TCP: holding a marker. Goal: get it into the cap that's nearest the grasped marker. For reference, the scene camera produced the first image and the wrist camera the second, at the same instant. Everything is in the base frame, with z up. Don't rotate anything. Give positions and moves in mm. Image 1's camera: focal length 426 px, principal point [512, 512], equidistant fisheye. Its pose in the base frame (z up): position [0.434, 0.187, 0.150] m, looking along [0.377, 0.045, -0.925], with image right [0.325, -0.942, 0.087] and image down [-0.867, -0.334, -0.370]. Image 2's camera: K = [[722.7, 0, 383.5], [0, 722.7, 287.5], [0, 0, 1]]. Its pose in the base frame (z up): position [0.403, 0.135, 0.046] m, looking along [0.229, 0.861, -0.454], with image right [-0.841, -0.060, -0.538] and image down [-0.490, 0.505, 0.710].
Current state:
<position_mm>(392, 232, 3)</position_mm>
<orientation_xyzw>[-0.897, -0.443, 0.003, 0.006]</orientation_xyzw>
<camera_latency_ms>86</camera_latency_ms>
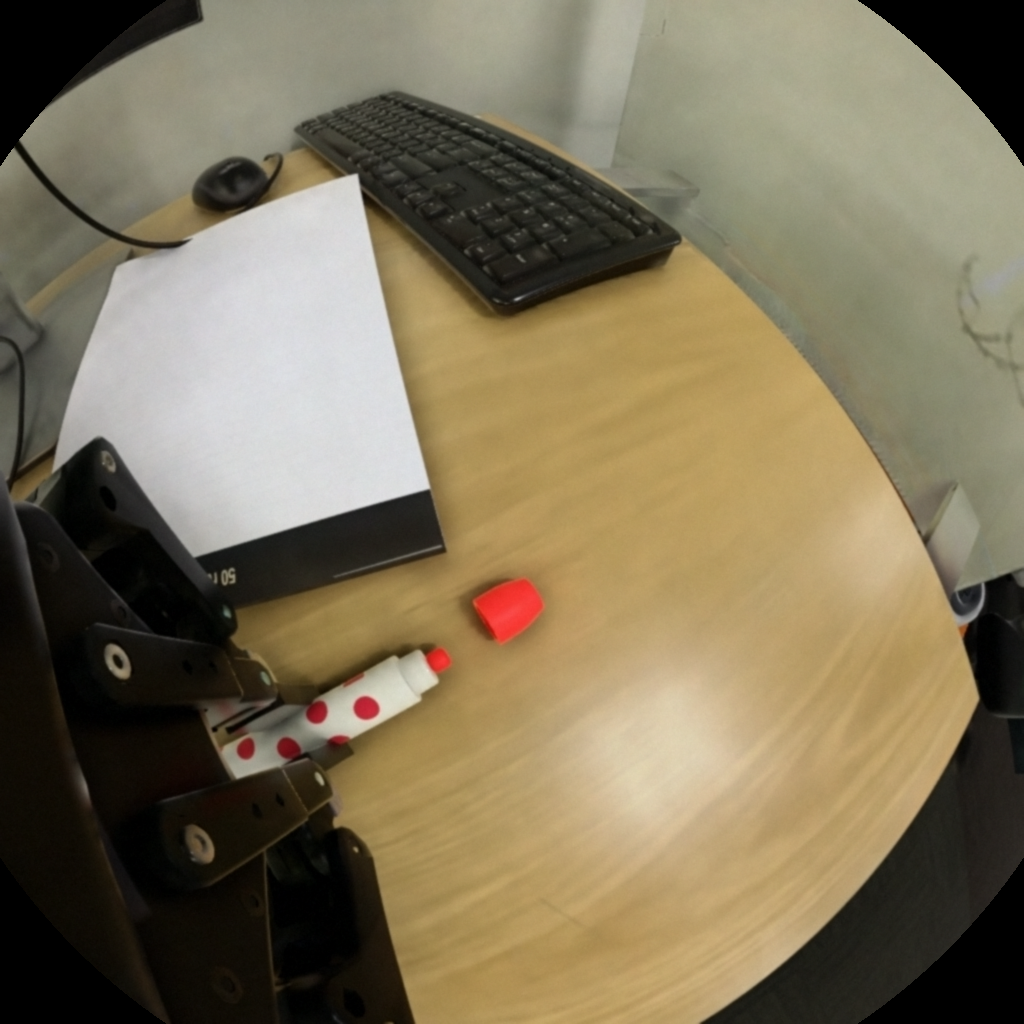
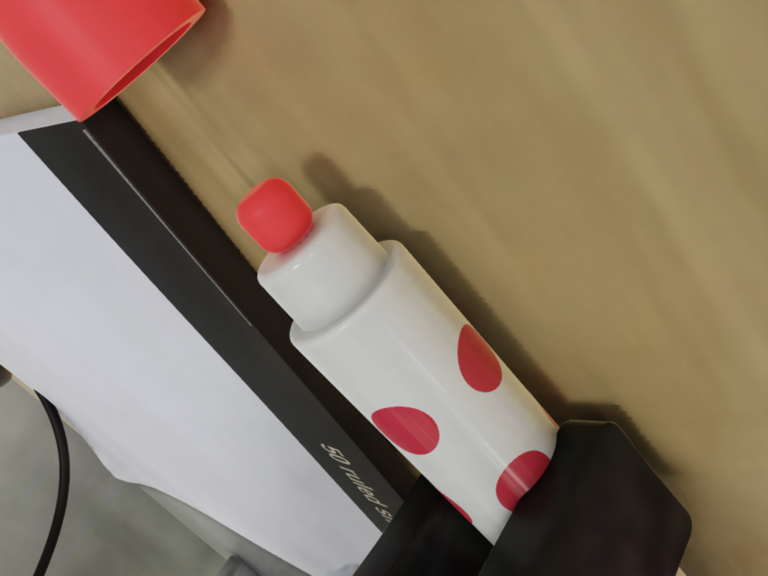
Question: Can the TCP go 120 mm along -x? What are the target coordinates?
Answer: (272, 232, 3)
